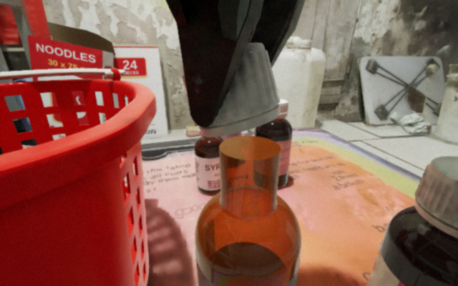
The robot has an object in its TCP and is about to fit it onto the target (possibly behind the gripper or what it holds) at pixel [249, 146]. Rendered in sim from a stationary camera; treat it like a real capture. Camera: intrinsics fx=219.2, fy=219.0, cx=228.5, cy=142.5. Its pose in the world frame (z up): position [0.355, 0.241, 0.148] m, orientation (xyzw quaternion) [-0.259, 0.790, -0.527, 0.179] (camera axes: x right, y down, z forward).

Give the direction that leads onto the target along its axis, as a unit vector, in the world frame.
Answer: [0.00, 0.00, -1.00]
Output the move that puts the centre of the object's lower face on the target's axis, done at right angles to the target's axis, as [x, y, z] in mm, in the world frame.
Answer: [-4.0, -0.5, 0.0]
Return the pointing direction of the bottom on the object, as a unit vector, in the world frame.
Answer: [-0.29, -0.06, -0.95]
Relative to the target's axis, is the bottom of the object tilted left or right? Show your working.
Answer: Bottom at x=240, y=124
10 mm back along its center line: x=233, y=99
If it were straight, that would be at x=241, y=98
The difference has a component of 7.4 px left
At about 2.68 px/mm, that's 7.4 / 2.68 = 2.8 mm
Its tail end leans asin(2.8 / 10) = 16° that way, so its bottom points right
Answer: right
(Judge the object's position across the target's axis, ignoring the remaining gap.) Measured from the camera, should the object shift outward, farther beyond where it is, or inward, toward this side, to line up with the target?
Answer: Inward
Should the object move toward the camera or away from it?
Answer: toward
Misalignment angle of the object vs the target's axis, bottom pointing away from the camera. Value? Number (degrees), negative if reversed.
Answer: -7
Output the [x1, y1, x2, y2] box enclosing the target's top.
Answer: [218, 135, 280, 160]
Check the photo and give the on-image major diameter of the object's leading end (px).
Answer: 81
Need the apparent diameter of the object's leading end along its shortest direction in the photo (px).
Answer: 15
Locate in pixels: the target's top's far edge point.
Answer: x=249, y=135
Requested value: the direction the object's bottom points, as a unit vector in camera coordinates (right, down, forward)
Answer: [0.28, 0.93, 0.24]
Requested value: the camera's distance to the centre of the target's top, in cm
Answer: 8.7 cm
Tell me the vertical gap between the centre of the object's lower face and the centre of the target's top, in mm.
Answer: 8.6
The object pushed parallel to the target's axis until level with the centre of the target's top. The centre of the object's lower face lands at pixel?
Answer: x=240, y=144
